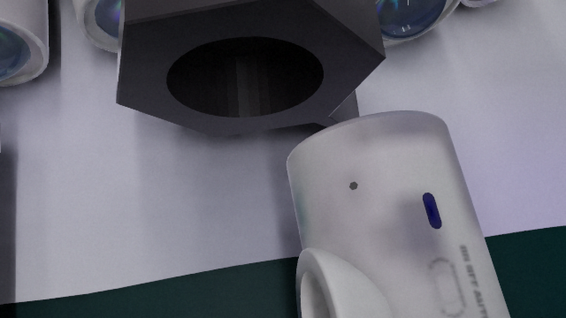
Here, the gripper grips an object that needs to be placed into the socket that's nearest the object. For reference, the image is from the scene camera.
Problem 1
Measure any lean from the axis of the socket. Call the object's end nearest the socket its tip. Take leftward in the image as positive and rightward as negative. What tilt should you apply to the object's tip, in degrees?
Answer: -5°
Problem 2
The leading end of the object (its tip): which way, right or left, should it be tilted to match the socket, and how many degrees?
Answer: Right, 5°
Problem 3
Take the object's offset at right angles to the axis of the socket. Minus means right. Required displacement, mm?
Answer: 33.5 mm
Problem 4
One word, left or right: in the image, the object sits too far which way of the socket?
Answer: right
